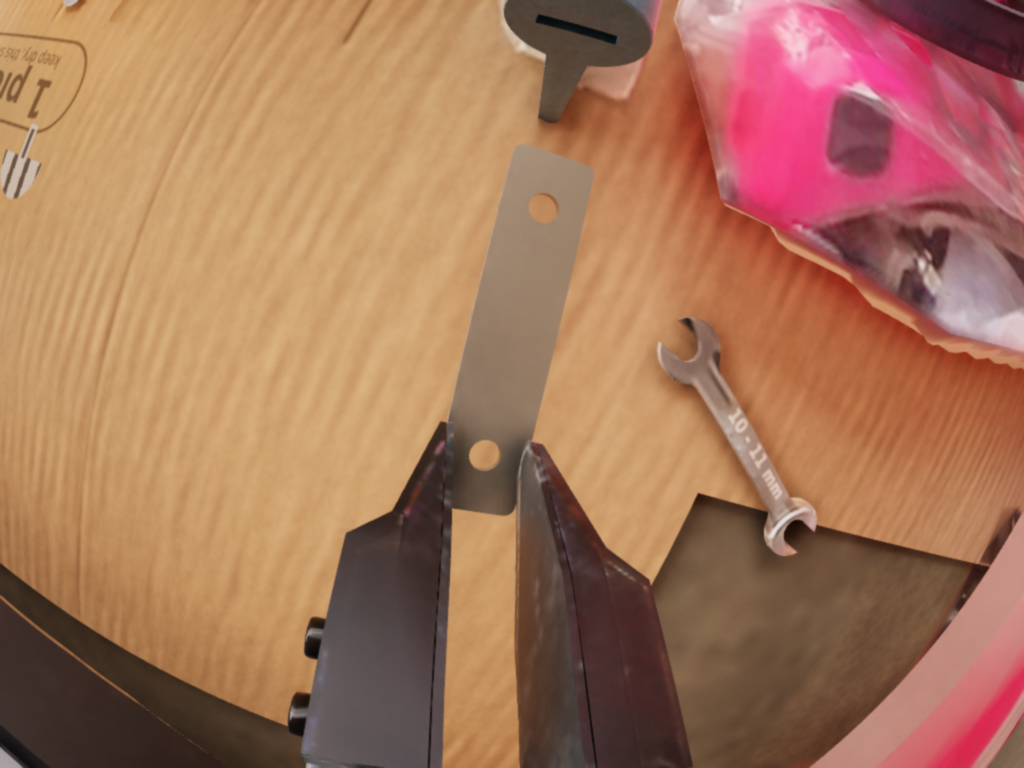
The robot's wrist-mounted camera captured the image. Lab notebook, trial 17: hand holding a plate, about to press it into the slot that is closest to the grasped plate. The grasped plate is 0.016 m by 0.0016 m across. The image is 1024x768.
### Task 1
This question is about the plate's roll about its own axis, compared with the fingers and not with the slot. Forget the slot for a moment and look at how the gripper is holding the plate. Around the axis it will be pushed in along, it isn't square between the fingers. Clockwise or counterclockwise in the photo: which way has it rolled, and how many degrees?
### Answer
clockwise, 4 degrees
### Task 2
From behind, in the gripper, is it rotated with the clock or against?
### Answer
with
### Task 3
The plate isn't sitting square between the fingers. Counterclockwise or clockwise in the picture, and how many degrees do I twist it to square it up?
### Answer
Counterclockwise, 4°
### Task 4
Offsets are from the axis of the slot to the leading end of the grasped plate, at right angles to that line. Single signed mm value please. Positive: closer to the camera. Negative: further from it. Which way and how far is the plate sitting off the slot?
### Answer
5
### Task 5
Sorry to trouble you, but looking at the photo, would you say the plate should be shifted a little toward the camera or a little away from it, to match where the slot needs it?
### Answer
away
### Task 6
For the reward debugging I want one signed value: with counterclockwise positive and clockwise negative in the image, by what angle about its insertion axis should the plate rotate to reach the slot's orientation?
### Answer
11°
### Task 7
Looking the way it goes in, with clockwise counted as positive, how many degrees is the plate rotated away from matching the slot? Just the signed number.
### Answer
+11
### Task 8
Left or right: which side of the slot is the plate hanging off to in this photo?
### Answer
right
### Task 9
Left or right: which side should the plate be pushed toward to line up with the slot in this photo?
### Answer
left
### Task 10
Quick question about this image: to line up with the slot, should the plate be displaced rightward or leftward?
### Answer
It should be displaced leftward.
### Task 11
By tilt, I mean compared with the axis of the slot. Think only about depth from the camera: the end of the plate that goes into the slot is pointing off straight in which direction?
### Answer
Away from the camera
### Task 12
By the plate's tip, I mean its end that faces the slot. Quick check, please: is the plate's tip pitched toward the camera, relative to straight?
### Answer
No
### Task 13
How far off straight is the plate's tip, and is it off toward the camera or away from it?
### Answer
4°, away from the camera
